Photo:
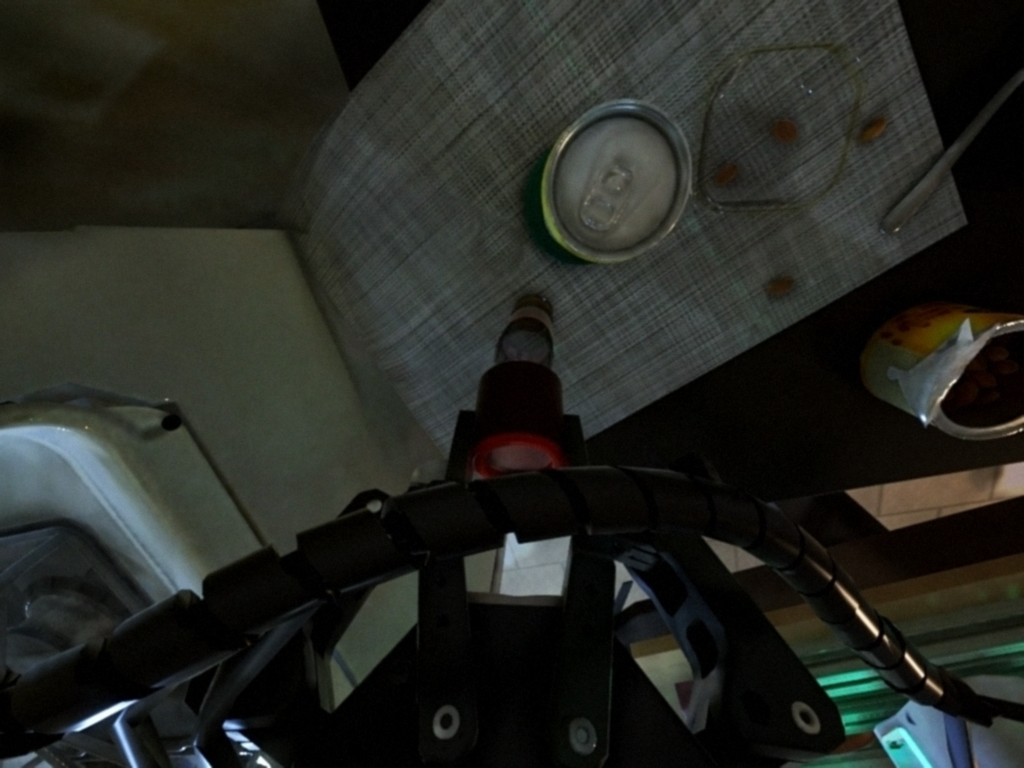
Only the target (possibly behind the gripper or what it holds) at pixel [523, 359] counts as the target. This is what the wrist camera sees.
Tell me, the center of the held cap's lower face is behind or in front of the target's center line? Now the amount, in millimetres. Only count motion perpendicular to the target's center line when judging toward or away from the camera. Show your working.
Leading end at [519, 390], target at [523, 359]
Gap along the axis ≈ 38.3 mm
Pushed straight on, it lands at [524, 363]
Its miss has a component of 3.8 px away from the viewer
Scale that way ≈ 1.73 px/mm
Offset = 3.8 / 1.73 = 2.2 mm
Answer: 2.2 mm behind

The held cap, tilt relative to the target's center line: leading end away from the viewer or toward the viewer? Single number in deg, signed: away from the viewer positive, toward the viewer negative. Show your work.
If it were straight, the held cap would be seen about 23° from end-on
It's seen about 49° from end-on
Its rear end leans 49 - 23 = 26° away from the viewer, so its leading end points toward the viewer
Answer: -26

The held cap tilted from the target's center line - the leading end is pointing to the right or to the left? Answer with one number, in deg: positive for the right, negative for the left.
-7

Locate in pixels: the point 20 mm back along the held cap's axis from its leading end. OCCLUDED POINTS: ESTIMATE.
[519, 426]

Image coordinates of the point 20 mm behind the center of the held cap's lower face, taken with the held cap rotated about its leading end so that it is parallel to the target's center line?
[516, 409]
